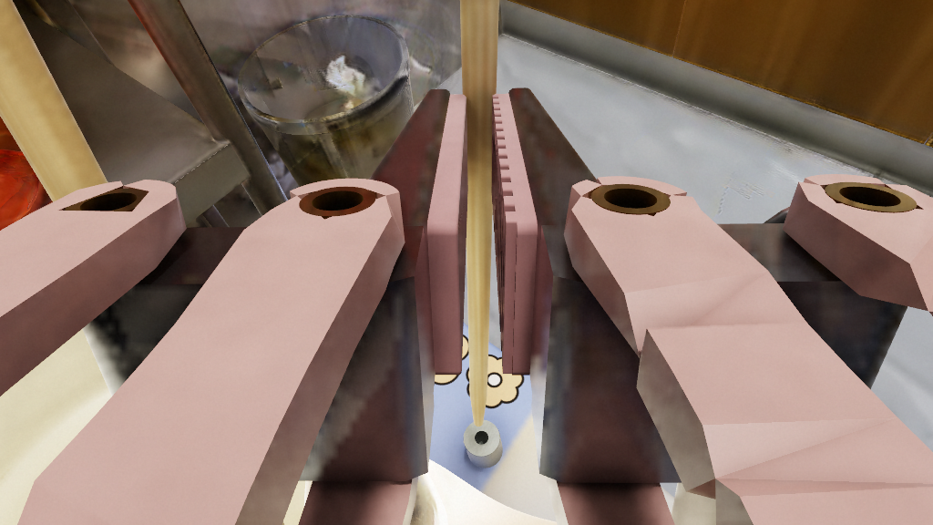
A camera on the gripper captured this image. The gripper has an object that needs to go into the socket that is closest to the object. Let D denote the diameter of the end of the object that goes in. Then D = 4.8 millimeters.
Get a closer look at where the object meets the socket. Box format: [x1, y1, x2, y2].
[440, 380, 540, 480]
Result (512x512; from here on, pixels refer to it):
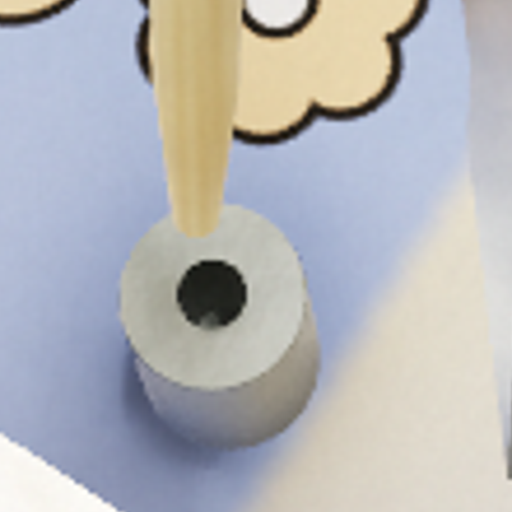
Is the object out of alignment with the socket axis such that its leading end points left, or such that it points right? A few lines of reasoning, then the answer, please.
Leading end at (196, 220)
20 mm back along its center line: (196, 94)
If it were straight, that would be at (166, 118)
The difference has a component of 35.0 px right
At about 14.57 px/mm, that's 35.0 / 14.57 = 2.4 mm
Its top leans asin(2.4 / 20) = 7° that way, so its leading end points left
Answer: left
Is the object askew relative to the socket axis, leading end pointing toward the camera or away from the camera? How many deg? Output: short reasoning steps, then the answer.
Leading end at (196, 220)
20 mm back along its center line: (196, 94)
If it were straight, that would be at (166, 118)
The difference has a component of 14.9 px away from the camera
At about 13.82 px/mm, that's 14.9 / 13.82 = 1.1 mm
Its top leans asin(1.1 / 20) = 3° that way, so its leading end points toward the camera
Answer: 3° toward
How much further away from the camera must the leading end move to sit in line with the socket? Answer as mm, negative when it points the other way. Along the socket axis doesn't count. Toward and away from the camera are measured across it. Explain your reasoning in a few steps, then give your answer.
Leading end at (196, 220), socket at (211, 294)
Gap along the axis ≈ 14.7 mm
Pushed straight in, it lands at (215, 285)
Its miss has a component of 7.0 px away from the camera
Scale that way ≈ 12.62 px/mm
Offset = 7.0 / 12.62 = 0.6 mm
Answer: -0.6
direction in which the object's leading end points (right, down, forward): [0.02, 0.65, 0.76]
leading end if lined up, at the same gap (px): (192, 228)
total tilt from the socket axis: 8°
